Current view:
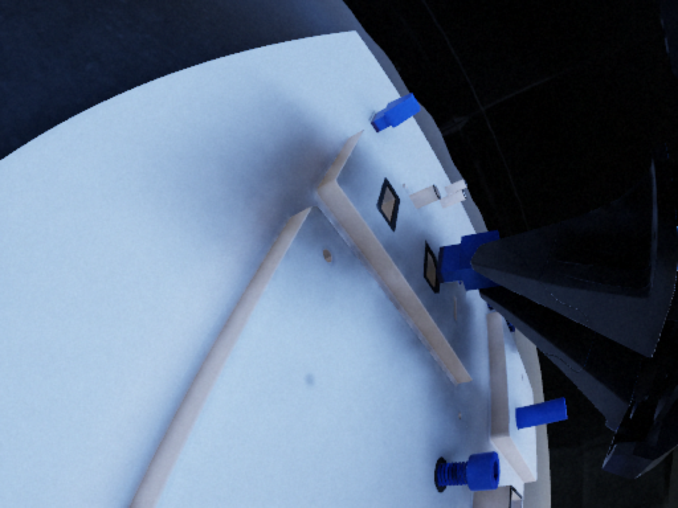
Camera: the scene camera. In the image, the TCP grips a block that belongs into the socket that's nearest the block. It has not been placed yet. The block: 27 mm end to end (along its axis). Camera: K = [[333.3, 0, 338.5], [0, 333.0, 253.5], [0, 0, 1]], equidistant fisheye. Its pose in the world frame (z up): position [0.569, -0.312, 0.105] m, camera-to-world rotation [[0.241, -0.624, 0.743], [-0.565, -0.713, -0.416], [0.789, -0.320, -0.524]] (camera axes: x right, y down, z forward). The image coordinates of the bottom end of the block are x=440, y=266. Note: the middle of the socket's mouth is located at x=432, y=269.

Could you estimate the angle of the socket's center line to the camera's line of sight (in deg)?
73 degrees
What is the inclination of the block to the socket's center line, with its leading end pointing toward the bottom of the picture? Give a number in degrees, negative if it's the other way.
-10
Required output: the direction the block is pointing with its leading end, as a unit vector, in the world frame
[0.09, 0.14, -0.99]
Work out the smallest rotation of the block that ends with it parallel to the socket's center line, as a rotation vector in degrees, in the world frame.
[-8, 5, 0]
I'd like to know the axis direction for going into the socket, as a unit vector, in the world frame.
[0.00, 0.00, -1.00]
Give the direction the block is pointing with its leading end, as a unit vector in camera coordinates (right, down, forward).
[-0.83, 0.16, 0.53]
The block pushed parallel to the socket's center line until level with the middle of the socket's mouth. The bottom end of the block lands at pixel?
x=432, y=269
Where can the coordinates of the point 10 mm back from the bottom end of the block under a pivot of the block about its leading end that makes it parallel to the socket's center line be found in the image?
x=461, y=259
